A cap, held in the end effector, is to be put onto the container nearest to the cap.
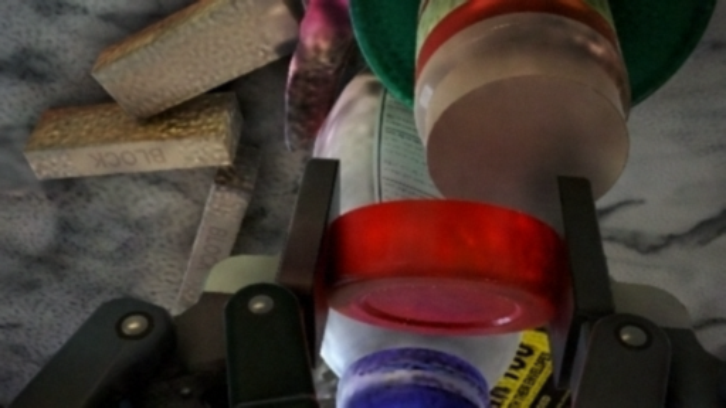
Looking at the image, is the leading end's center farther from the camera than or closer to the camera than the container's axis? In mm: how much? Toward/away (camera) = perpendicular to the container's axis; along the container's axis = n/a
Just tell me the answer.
farther, 4.5 mm

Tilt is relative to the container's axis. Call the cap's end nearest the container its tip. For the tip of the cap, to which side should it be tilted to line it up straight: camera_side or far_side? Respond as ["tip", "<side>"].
["tip", "far_side"]

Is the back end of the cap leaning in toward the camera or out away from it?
away

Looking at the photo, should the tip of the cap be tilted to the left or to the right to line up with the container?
To the left.

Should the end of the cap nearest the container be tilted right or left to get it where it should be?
left

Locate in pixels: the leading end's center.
[442, 241]

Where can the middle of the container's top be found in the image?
[525, 156]

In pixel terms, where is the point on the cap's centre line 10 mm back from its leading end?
[440, 292]

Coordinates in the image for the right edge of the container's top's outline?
[630, 151]

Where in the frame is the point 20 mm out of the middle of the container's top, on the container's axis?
[532, 229]

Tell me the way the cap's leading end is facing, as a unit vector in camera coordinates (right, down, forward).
[0.08, -0.93, 0.36]

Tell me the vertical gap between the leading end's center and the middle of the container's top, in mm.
17.9 mm

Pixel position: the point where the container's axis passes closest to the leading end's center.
[531, 221]

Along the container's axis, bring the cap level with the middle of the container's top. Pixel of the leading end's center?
[443, 177]
